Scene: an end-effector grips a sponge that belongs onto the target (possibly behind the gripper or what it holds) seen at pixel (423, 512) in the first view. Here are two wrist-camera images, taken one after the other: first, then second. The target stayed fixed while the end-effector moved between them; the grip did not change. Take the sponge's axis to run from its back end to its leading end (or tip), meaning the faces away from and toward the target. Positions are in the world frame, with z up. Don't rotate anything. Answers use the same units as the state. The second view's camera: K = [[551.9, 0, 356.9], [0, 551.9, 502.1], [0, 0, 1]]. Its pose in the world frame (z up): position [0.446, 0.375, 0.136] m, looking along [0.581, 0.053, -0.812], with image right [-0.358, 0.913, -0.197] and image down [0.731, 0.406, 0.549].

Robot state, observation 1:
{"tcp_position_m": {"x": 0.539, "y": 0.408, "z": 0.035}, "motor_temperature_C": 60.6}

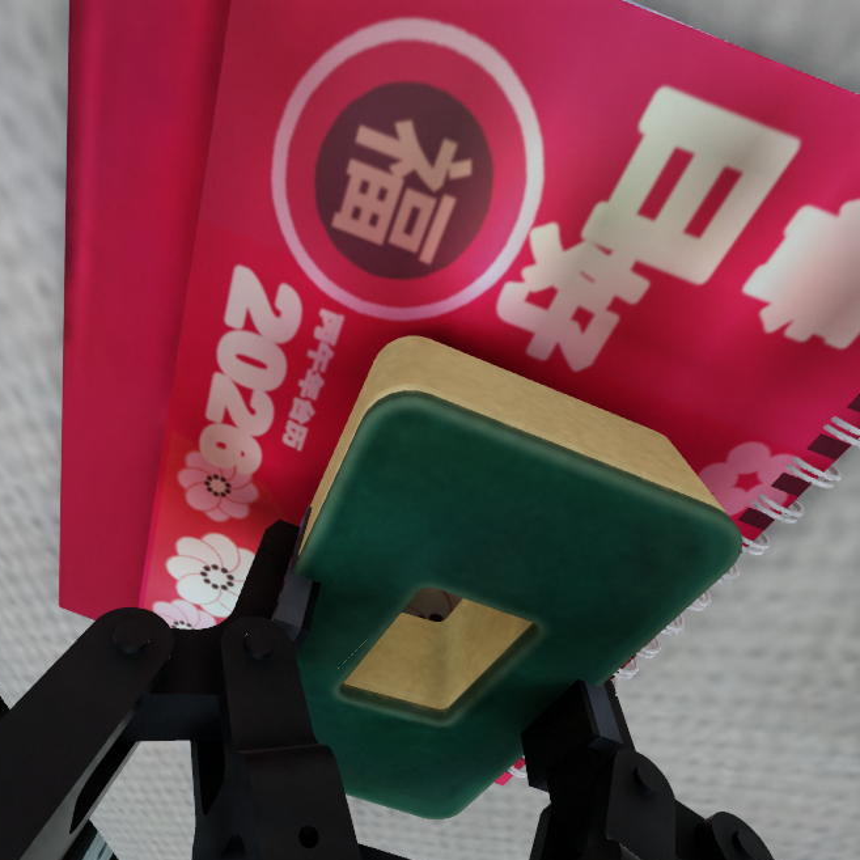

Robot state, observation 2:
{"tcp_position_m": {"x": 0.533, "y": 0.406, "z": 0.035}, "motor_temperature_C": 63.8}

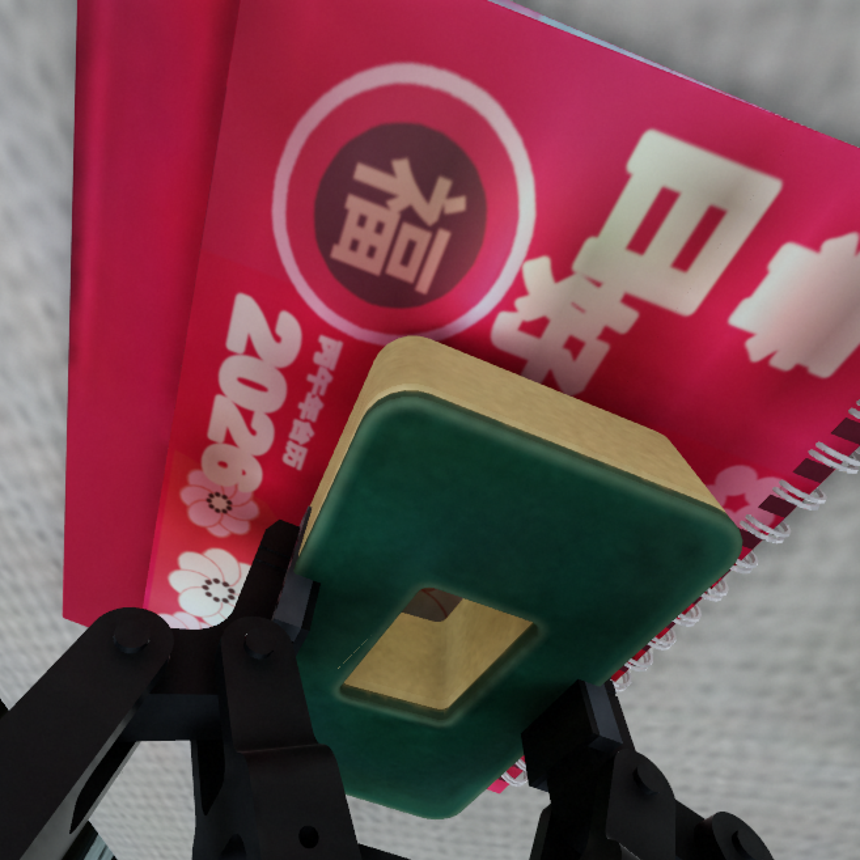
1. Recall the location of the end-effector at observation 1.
{"x": 0.539, "y": 0.408, "z": 0.035}
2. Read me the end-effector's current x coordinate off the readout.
0.533 m
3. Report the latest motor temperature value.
63.8 C
